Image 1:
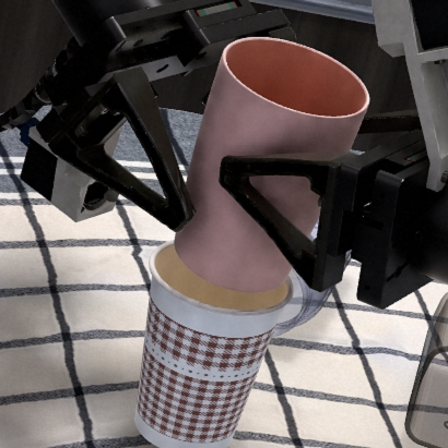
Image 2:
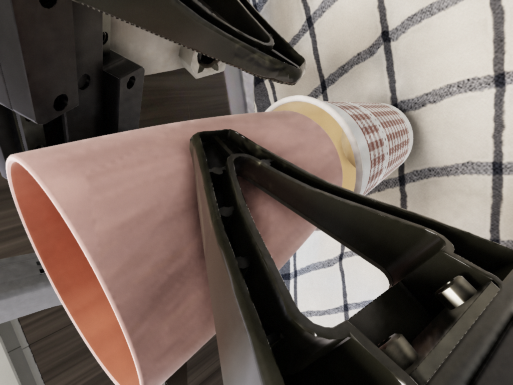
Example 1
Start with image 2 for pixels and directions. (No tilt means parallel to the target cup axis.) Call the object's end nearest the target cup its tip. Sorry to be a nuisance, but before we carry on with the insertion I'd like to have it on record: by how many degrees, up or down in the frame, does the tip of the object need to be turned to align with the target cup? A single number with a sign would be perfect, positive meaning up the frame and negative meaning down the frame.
-5.3°
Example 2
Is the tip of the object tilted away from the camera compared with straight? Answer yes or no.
yes
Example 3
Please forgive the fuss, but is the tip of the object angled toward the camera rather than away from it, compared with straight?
No
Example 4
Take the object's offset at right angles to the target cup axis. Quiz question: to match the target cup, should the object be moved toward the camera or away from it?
Away from it
